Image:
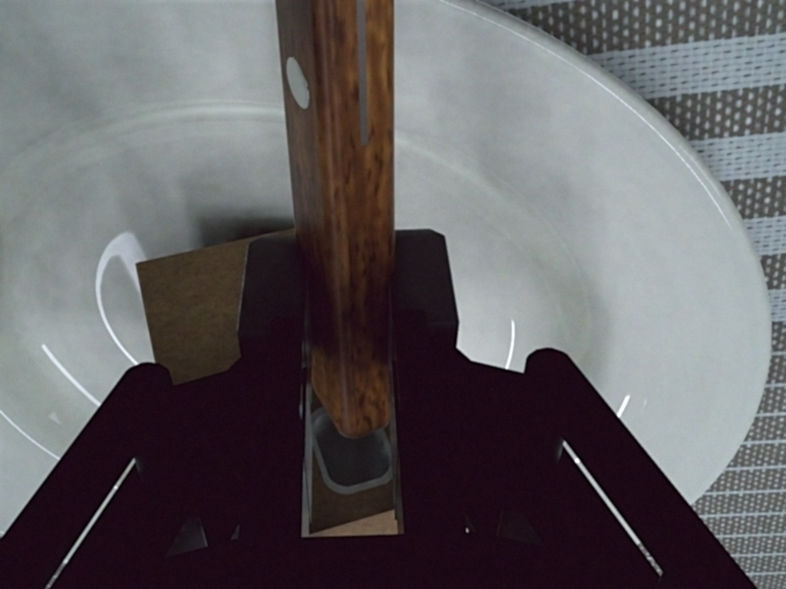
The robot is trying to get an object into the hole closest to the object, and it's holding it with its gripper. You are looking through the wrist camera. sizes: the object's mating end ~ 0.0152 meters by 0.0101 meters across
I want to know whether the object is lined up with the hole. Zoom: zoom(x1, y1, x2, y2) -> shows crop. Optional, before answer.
zoom(120, 109, 600, 589)
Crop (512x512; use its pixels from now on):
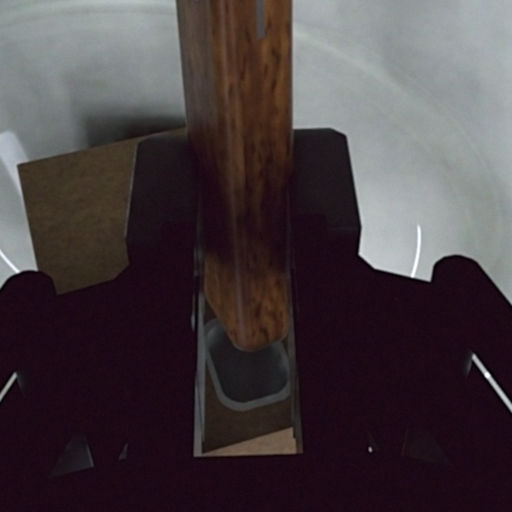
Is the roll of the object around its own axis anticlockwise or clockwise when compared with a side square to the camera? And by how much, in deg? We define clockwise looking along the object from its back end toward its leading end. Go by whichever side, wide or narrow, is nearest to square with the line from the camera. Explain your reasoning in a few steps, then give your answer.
Across its leading end, its midline runs from (222, 328) to (271, 307)
Square to the camera, that would run from (219, 319) to (274, 316)
So it's rolled about 25° anticlockwise
=> anticlockwise, 25 degrees
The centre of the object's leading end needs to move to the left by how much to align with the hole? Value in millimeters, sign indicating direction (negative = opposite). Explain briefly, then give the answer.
Leading end at (246, 318), hole at (246, 358)
Gap along the axis ≈ 13.4 mm
Pushed straight in, it lands at (249, 367)
Its miss has a component of 2.3 px to the right
Scale that way ≈ 6.12 px/mm
Offset = 2.3 / 6.12 = 0.4 mm
=> 0.4
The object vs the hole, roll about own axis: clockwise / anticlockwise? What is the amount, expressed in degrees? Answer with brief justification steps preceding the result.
Across its leading end, its midline runs from (222, 328) to (271, 307)
Matched to the hole, that would run from (220, 325) to (272, 311)
So it's rolled about 10° anticlockwise
=> anticlockwise, 10 degrees
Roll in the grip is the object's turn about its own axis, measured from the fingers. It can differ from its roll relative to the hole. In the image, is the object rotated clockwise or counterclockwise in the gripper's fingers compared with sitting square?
counterclockwise
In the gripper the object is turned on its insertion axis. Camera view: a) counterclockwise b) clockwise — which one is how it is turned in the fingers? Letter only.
a
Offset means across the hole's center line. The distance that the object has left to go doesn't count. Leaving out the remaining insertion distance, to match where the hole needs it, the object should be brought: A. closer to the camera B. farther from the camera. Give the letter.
B
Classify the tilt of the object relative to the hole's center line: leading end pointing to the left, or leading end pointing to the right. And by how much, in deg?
0 degrees
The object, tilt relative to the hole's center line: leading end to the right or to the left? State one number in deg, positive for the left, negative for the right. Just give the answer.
0
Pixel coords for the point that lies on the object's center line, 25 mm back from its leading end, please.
(242, 206)
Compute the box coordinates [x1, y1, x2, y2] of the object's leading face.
[209, 281, 284, 356]
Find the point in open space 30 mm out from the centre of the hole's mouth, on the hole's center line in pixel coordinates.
(240, 236)
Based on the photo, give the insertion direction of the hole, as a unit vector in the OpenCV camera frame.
[0.00, 0.69, 0.72]
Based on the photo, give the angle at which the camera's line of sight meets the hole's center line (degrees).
35 degrees
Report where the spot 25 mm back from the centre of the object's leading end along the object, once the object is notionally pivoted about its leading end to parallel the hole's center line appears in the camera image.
(241, 205)
